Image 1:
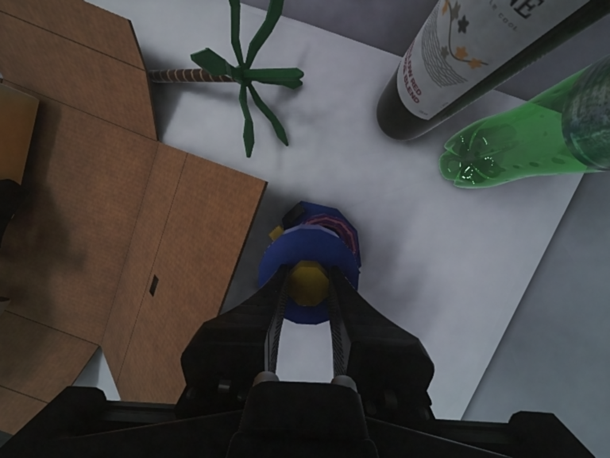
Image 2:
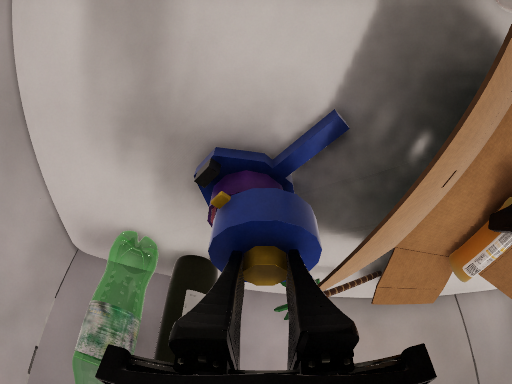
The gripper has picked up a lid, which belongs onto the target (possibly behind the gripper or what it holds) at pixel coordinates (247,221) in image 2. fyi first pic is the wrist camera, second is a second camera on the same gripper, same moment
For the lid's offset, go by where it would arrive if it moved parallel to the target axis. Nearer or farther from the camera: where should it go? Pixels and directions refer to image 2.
farther
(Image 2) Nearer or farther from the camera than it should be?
nearer
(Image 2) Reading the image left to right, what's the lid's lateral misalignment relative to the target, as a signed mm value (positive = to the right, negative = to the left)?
+13.2 mm
